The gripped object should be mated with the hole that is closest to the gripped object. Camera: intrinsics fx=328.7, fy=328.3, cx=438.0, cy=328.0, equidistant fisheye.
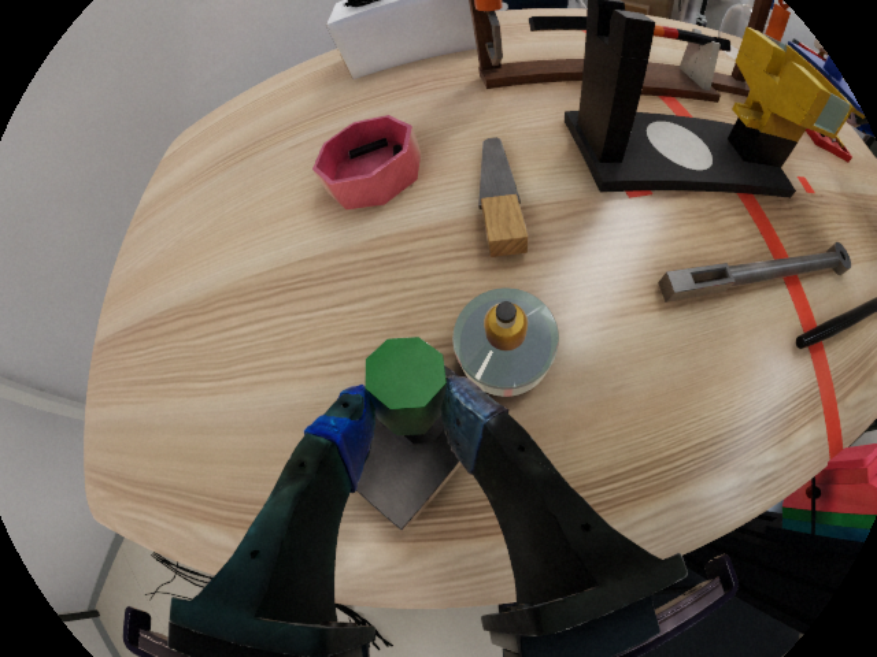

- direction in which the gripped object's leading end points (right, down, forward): [-0.04, 0.57, 0.82]
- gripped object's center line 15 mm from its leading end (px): (406, 388)
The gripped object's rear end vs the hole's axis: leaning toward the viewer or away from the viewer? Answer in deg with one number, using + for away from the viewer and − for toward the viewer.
-7
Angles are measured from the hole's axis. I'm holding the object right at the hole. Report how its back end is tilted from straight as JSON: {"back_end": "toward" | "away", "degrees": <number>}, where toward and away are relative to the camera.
{"back_end": "toward", "degrees": 7}
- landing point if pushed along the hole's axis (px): (415, 407)
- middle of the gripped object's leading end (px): (408, 404)
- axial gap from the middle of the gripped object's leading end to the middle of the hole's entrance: 9 mm
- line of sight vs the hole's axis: 16°
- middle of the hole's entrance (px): (415, 407)
